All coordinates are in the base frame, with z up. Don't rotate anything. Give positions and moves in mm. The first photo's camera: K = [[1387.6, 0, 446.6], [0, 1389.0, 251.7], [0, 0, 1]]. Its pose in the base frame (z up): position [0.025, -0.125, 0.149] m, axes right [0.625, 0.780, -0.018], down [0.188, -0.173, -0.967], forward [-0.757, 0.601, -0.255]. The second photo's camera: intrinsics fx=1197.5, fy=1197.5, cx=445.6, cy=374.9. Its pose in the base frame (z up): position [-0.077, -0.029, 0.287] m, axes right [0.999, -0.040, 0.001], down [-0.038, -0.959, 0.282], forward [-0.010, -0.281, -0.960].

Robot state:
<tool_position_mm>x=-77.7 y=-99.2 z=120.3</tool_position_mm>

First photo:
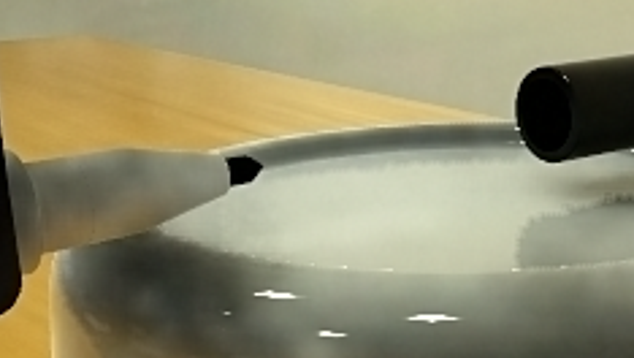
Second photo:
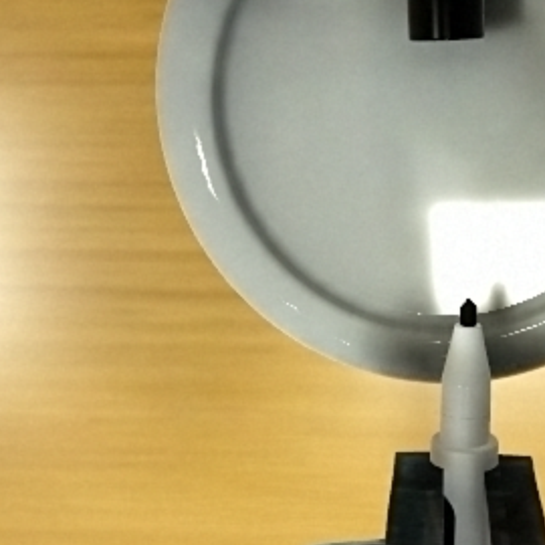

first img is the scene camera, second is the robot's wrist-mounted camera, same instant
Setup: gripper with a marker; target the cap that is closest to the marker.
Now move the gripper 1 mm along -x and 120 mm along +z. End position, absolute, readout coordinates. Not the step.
x=-78.7 y=-99.2 z=240.3

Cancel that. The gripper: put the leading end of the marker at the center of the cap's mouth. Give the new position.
x=-79.4 y=-65.1 z=120.5
